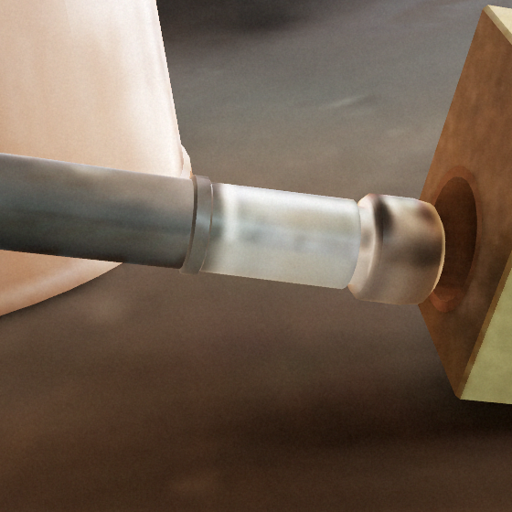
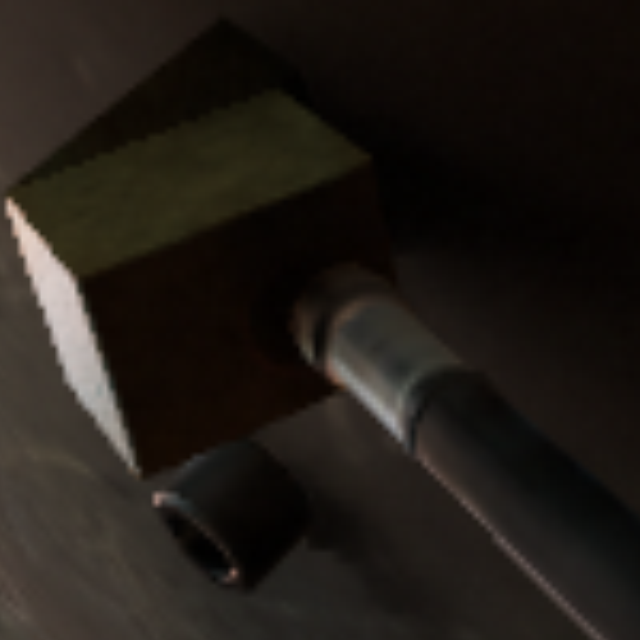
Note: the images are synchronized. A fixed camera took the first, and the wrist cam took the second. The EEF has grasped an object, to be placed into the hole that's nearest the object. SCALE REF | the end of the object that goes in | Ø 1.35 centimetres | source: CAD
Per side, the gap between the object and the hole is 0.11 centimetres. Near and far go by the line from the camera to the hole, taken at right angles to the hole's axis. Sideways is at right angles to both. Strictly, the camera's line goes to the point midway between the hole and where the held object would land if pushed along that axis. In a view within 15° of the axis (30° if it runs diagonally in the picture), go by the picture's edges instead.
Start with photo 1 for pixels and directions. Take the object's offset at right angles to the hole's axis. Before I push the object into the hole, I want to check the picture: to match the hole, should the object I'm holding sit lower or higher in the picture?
higher

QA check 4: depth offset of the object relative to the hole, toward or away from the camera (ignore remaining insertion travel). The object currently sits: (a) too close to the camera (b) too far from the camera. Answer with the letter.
b

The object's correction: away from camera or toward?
Toward the camera.

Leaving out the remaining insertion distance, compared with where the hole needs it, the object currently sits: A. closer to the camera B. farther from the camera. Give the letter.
B
